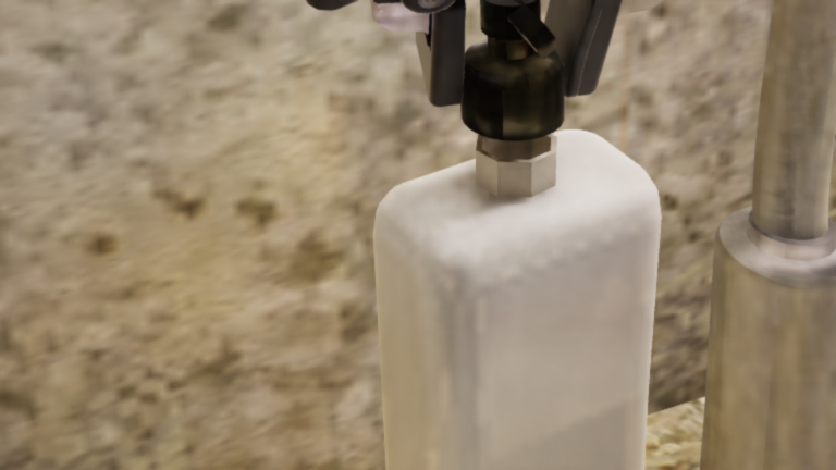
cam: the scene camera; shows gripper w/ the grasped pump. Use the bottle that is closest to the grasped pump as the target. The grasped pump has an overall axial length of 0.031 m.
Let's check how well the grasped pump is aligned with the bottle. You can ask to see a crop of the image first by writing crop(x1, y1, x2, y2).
crop(410, 0, 680, 270)
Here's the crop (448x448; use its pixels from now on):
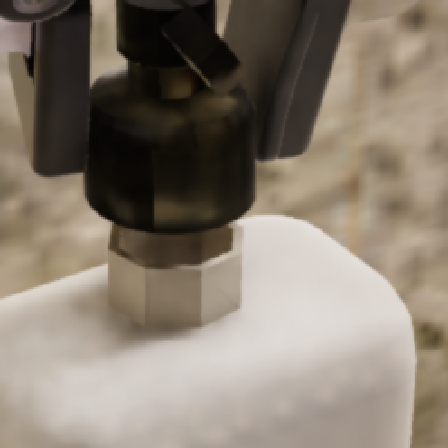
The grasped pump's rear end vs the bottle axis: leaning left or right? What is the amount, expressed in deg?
Left, 1°
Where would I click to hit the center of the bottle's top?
(176, 238)
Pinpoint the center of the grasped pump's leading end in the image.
(169, 195)
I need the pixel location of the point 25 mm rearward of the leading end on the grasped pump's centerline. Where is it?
(167, 25)
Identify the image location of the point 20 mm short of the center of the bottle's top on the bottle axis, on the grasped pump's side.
(177, 106)
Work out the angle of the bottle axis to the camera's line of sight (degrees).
63°
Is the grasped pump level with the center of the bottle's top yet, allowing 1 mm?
No
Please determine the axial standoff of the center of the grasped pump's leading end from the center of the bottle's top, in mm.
6 mm
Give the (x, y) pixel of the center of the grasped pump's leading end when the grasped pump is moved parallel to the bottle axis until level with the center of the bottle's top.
(169, 232)
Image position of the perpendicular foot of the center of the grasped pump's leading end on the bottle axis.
(176, 200)
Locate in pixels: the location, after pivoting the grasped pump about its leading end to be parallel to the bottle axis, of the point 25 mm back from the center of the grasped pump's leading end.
(170, 27)
